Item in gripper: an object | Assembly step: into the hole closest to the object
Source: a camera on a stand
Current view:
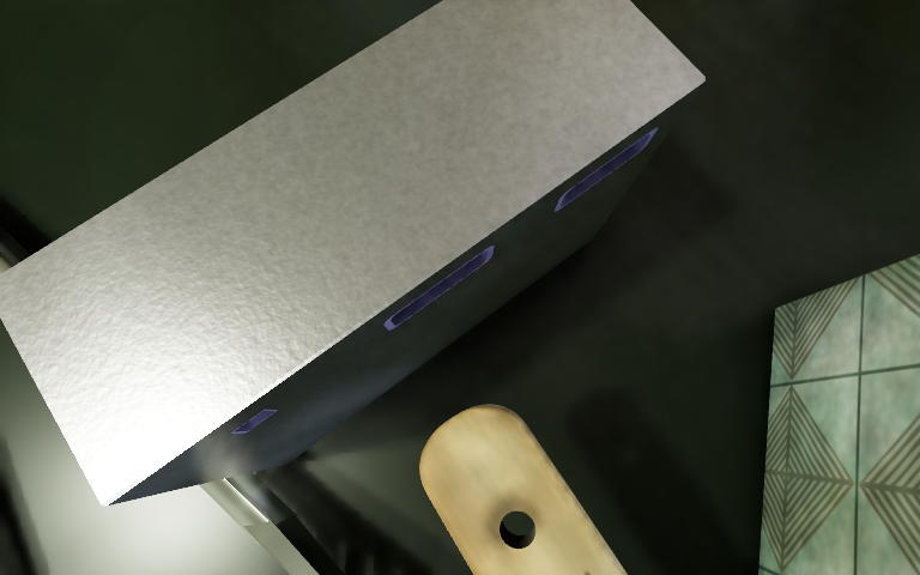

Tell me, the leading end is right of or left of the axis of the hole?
Left
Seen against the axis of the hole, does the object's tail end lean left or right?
Left
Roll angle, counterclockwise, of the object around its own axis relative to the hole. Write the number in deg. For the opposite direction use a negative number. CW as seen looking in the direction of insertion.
10.1
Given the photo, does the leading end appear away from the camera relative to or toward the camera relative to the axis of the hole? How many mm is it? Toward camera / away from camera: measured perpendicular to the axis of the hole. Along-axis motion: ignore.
Toward, 1.2 mm
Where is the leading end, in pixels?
[451, 417]
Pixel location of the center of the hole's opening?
[440, 288]
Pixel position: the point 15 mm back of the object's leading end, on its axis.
[497, 489]
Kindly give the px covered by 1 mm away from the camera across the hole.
1.2
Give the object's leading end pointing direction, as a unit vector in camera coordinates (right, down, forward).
[-0.55, -0.81, 0.19]
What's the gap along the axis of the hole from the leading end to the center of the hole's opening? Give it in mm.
21.3 mm
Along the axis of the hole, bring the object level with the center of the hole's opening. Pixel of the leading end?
[386, 326]
